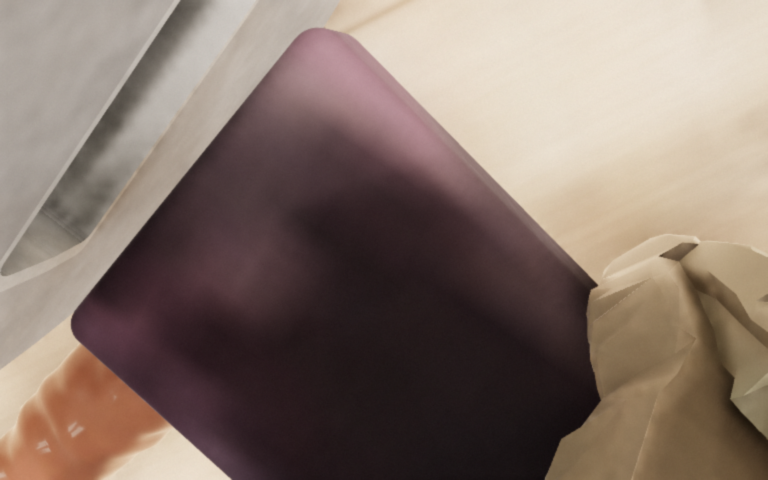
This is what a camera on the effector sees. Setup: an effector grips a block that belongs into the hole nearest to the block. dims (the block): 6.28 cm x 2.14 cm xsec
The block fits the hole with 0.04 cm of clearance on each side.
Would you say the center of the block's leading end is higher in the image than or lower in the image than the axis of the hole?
lower
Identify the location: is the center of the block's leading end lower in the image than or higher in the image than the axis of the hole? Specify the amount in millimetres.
lower, 3.9 mm
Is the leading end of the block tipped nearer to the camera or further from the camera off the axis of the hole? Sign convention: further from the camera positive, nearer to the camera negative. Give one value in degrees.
+0.8
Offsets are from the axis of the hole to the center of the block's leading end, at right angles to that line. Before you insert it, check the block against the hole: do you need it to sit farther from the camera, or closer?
Closer
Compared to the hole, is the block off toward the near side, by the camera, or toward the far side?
Toward the far side, 3.1 mm.
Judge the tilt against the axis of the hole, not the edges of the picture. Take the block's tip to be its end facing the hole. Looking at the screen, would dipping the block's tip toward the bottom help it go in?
Yes
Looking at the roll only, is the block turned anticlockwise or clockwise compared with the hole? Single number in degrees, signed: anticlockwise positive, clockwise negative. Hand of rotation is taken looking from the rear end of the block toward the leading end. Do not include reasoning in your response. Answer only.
+7.0
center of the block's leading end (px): (199, 177)
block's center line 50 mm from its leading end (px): (428, 396)
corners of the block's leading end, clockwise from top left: (304, 16), (344, 28), (133, 279), (56, 325)
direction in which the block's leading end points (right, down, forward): [-0.71, -0.70, -0.08]
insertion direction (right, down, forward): [-0.77, -0.63, -0.10]
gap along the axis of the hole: 11.5 mm
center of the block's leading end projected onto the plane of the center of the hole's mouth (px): (139, 129)
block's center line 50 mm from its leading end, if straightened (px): (444, 374)
